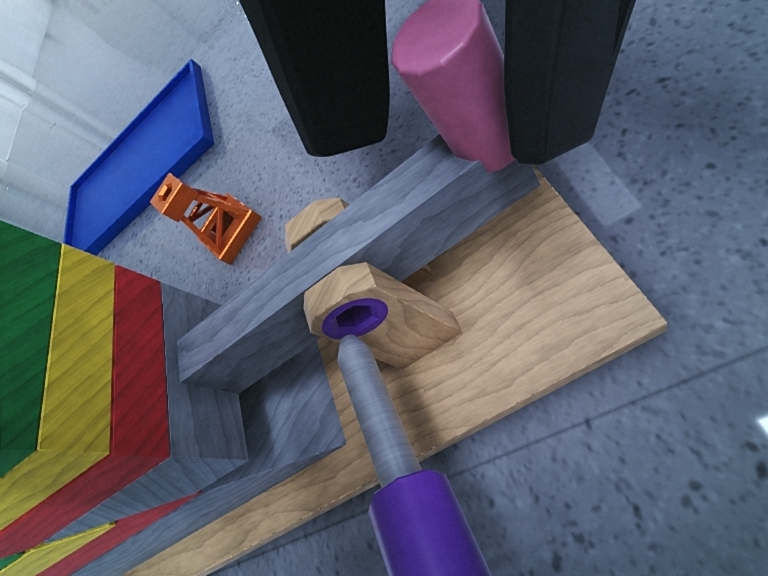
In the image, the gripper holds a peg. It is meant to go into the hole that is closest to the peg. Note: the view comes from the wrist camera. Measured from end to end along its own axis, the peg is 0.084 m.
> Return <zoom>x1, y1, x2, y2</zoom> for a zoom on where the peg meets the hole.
<zoom>240, 250, 460, 470</zoom>
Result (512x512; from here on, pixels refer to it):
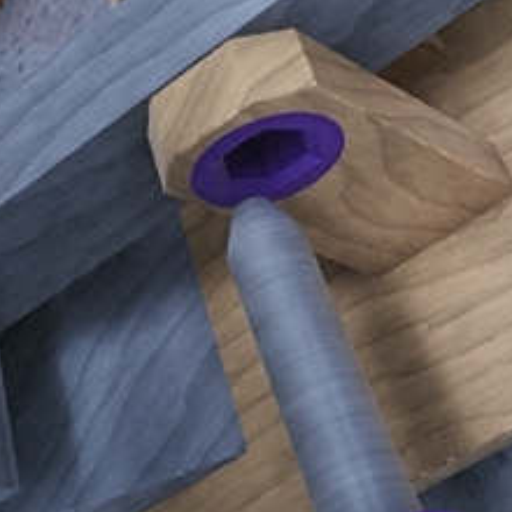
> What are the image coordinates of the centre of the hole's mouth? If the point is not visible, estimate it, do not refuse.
(269, 160)
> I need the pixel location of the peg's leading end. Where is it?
(251, 209)
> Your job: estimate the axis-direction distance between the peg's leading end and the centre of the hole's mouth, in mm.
6.0
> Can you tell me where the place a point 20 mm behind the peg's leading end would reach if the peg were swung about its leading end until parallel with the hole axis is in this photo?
(314, 394)
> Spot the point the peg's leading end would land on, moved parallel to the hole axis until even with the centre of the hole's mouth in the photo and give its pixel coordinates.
(235, 161)
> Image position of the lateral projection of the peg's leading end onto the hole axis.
(286, 207)
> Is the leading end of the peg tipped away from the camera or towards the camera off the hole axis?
Away
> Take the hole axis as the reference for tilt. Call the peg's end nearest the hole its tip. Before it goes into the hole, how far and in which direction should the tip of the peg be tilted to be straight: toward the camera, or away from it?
9° toward the camera
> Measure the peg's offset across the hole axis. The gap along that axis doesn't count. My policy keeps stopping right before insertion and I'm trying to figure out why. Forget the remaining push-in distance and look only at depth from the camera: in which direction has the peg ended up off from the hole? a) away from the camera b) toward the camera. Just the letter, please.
b
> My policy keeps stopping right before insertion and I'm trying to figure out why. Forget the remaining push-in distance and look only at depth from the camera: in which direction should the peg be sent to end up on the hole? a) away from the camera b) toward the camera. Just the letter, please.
a
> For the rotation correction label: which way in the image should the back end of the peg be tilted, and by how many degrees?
Left, 2°
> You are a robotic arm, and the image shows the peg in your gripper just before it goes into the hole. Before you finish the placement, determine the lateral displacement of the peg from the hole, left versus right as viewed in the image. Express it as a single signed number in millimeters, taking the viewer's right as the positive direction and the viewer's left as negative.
-3.4 mm
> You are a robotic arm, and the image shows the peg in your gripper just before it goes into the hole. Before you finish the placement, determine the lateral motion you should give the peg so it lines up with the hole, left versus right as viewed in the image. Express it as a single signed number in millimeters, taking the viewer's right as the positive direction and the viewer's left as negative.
+3.4 mm
